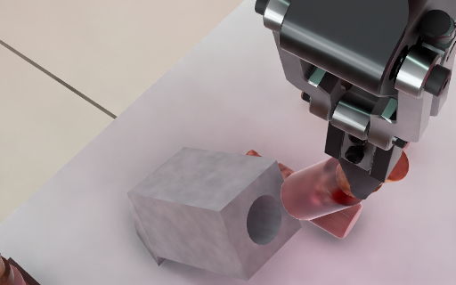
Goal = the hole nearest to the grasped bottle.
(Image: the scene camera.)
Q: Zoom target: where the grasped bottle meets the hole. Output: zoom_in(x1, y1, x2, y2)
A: zoom_in(220, 95, 410, 285)
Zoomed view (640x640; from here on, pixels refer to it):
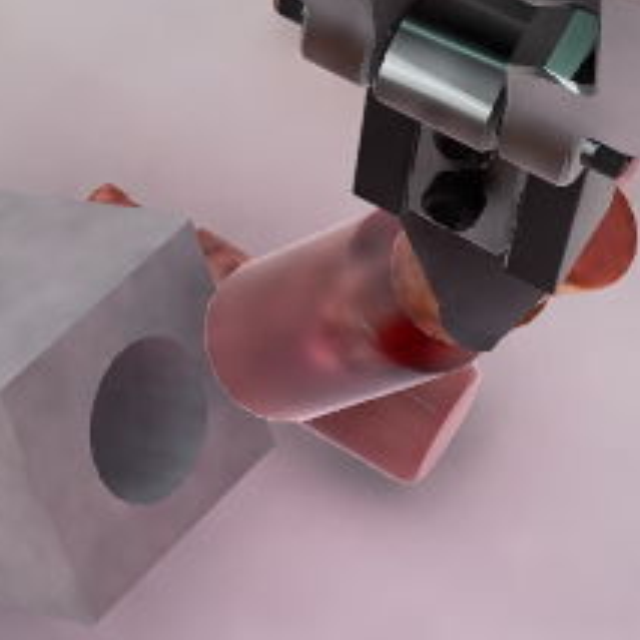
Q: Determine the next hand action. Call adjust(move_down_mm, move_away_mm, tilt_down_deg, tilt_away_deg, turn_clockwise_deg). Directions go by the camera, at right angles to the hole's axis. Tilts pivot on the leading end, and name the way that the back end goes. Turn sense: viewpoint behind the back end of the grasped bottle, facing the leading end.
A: adjust(11.3, -0.1, 16, 21, 0)
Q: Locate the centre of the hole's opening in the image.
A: (150, 420)
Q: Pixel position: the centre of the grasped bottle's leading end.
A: (270, 343)
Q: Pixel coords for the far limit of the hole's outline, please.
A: (206, 430)
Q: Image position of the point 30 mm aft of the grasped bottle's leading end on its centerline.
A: (414, 286)
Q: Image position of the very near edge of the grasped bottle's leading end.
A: (198, 338)
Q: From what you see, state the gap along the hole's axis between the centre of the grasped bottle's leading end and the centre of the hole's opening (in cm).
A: 1.6 cm
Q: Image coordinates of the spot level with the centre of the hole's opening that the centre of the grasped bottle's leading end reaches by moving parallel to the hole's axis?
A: (167, 326)
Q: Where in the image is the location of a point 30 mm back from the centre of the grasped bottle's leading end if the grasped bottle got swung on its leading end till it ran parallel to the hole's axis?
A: (483, 379)
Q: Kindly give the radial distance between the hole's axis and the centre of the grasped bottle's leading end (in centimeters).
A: 1.1 cm
